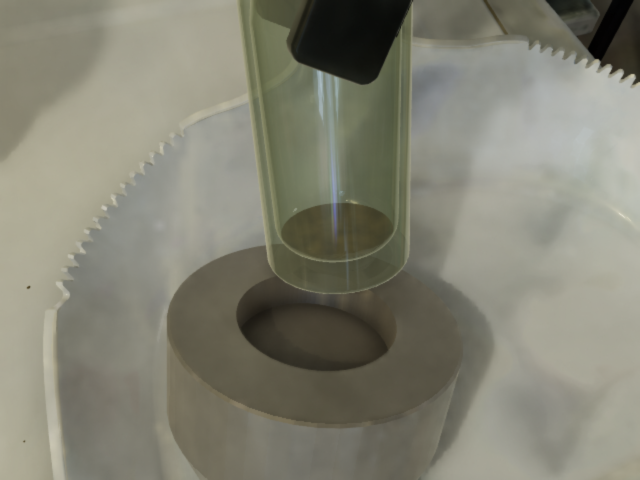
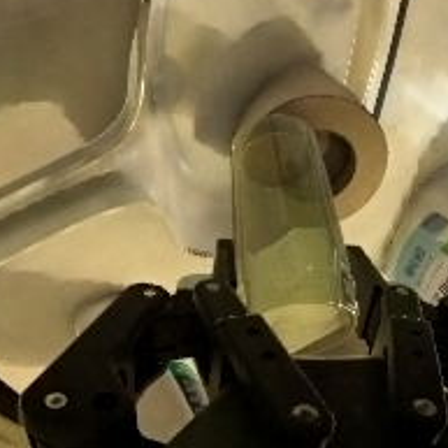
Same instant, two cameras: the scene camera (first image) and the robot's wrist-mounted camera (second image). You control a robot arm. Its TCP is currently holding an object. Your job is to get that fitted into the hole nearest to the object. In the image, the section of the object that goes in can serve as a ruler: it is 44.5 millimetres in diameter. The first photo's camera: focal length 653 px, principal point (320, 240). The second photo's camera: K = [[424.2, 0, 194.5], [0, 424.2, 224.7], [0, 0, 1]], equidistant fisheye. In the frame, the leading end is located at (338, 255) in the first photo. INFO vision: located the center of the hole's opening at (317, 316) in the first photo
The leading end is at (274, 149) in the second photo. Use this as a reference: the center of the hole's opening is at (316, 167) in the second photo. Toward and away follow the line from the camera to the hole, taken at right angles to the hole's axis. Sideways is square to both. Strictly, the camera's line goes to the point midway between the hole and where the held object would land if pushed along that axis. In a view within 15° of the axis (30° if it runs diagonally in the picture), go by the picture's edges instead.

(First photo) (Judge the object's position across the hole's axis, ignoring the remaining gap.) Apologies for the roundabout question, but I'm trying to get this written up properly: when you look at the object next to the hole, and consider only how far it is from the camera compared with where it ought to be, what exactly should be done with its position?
Move it closer to the camera
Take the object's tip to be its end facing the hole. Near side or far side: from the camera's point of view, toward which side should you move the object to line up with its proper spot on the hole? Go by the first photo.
Near side
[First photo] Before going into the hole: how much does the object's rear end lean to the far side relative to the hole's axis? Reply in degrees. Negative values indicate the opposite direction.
-3
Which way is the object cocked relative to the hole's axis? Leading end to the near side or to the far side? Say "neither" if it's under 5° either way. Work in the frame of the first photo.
neither
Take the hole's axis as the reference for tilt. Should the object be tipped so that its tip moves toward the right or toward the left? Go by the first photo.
Its tip should move toward the left.
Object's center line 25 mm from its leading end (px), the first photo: (334, 184)
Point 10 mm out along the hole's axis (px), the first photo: (321, 287)
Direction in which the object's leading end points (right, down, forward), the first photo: [0.06, 0.85, 0.52]
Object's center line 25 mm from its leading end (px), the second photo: (279, 182)
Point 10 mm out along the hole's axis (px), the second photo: (319, 177)
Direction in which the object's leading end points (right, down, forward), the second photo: [0.04, -0.74, 0.67]
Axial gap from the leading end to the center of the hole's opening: 4.8 mm
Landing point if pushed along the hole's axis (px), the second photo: (273, 145)
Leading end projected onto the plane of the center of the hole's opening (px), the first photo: (336, 268)
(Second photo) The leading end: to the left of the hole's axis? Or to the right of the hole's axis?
Left
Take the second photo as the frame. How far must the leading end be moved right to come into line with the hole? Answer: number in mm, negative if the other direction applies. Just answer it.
17.5
